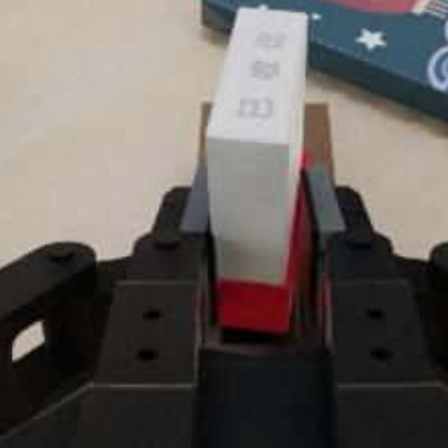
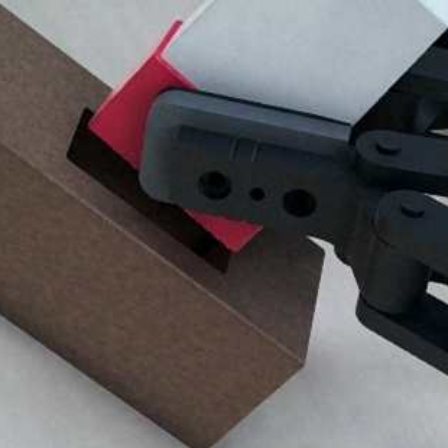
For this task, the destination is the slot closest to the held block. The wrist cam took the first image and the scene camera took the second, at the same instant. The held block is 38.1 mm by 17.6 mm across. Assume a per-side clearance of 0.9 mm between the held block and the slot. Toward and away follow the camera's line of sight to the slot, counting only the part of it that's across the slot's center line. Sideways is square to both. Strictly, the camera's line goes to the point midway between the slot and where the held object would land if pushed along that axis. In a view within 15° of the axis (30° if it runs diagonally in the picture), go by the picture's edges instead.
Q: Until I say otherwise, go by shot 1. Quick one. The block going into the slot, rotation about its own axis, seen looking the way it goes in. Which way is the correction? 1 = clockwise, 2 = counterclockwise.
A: 2
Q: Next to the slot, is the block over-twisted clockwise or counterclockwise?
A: clockwise
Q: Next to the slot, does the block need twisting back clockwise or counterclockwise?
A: counterclockwise
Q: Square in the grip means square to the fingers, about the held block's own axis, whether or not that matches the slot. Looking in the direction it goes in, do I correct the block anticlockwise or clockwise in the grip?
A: anticlockwise
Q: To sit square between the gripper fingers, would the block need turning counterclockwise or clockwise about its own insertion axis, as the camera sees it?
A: Counterclockwise
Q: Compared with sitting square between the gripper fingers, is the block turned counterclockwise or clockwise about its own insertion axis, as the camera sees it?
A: Clockwise
